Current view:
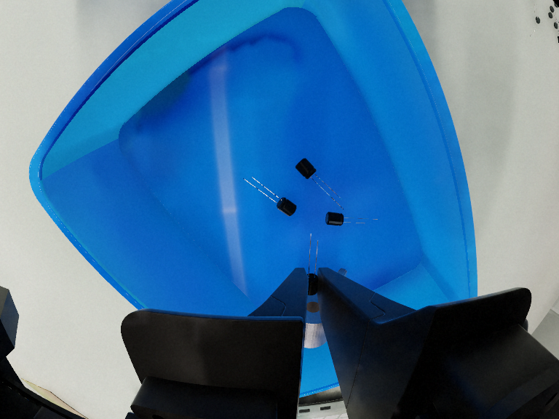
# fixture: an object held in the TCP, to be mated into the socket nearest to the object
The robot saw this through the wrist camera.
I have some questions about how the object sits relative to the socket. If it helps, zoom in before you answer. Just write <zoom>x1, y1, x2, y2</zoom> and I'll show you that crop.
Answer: <zoom>230, 250, 350, 370</zoom>
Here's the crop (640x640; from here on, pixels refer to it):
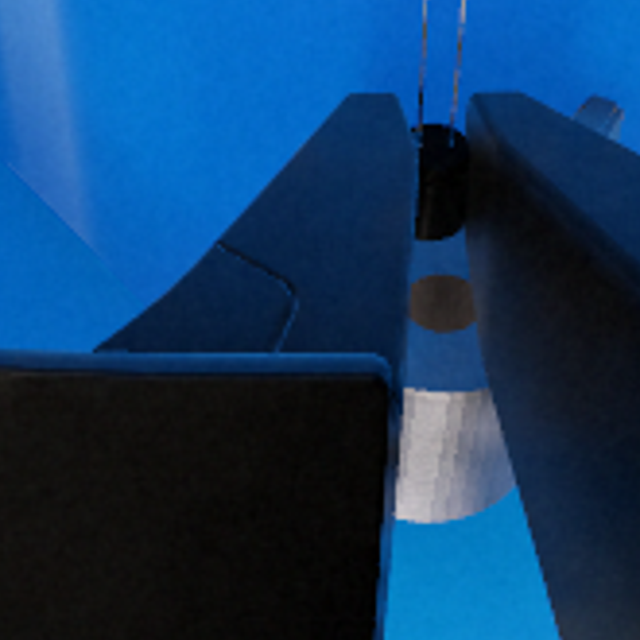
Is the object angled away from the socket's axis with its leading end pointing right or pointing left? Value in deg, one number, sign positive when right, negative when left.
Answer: 0
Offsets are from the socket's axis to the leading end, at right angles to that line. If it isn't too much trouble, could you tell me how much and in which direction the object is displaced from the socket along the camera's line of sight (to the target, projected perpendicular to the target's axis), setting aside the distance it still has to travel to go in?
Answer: 5 mm toward the camera
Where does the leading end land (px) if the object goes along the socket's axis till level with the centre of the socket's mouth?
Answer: [412, 344]
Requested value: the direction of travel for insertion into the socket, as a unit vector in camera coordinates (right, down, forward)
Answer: [0.00, 0.89, 0.46]
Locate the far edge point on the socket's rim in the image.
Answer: [446, 273]
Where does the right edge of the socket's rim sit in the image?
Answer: [483, 306]
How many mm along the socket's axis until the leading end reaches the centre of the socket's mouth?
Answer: 16 mm
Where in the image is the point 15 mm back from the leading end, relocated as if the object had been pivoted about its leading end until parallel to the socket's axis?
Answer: [441, 74]
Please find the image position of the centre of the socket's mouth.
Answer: [443, 302]
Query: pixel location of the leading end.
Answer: [427, 217]
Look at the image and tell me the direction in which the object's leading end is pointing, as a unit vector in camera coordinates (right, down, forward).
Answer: [0.00, 0.89, 0.46]
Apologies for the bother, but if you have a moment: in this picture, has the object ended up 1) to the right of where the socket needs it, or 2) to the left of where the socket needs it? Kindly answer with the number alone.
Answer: 2
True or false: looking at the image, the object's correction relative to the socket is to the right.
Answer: True
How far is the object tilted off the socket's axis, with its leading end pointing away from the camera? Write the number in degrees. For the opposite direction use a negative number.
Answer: 0
